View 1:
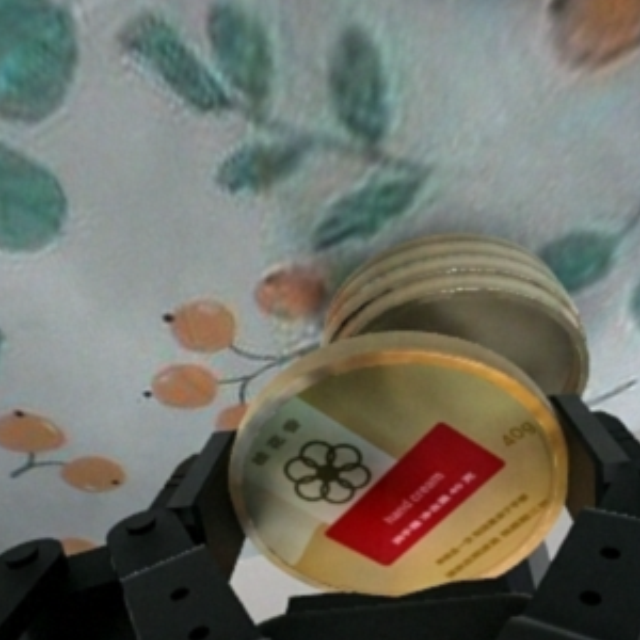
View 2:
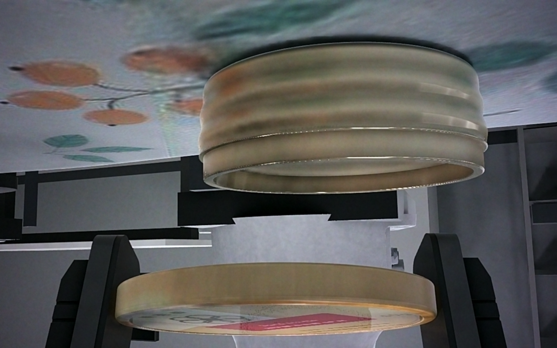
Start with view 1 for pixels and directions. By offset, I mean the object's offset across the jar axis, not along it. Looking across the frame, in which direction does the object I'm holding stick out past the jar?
To the left.
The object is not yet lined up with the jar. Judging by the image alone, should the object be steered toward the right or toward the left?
Toward the right
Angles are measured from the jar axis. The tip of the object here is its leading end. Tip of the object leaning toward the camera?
No
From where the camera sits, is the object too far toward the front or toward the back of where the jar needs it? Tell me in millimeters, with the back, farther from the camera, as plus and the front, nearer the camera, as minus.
-8.2 mm
